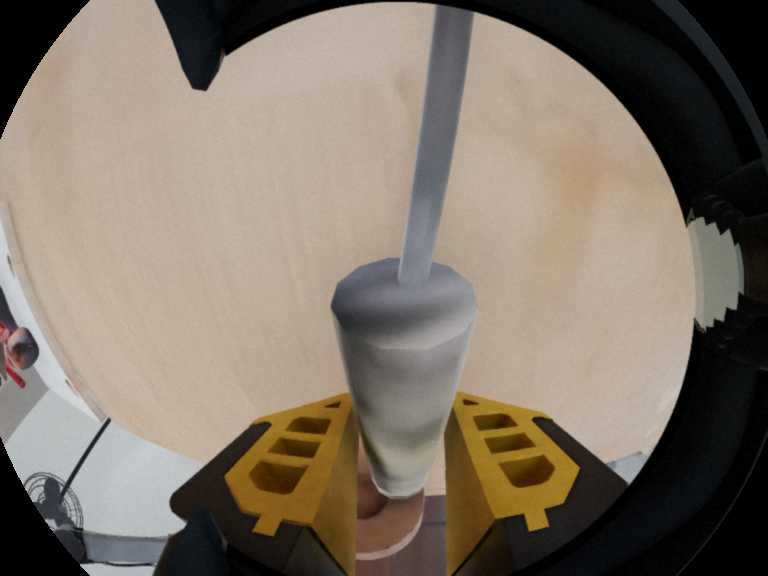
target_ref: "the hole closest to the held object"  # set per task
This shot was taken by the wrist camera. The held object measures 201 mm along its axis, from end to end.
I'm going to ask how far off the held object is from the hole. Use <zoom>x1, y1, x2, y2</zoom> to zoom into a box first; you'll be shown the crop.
<zoom>270, 276, 570, 576</zoom>
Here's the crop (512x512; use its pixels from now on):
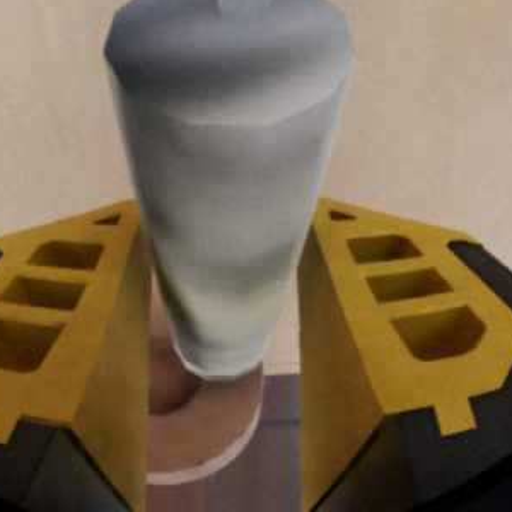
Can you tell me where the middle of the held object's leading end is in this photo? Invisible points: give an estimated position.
[221, 339]
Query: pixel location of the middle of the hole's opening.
[154, 374]
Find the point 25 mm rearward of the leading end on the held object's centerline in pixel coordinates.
[224, 314]
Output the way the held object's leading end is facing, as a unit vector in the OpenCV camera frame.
[0.02, 0.80, 0.60]
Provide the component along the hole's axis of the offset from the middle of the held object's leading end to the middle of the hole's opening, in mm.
8
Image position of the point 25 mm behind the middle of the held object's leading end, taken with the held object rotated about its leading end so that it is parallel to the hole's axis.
[219, 299]
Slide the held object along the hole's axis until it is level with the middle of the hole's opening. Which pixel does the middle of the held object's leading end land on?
[222, 349]
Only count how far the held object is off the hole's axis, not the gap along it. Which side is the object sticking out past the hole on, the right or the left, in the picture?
right
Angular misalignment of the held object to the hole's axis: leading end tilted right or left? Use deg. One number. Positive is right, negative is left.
-1
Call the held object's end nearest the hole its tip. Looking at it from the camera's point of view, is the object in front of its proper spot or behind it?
behind
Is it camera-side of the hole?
No.
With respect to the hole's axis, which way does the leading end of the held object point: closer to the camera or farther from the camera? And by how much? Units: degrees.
10 degrees farther
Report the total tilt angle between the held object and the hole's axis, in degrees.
10
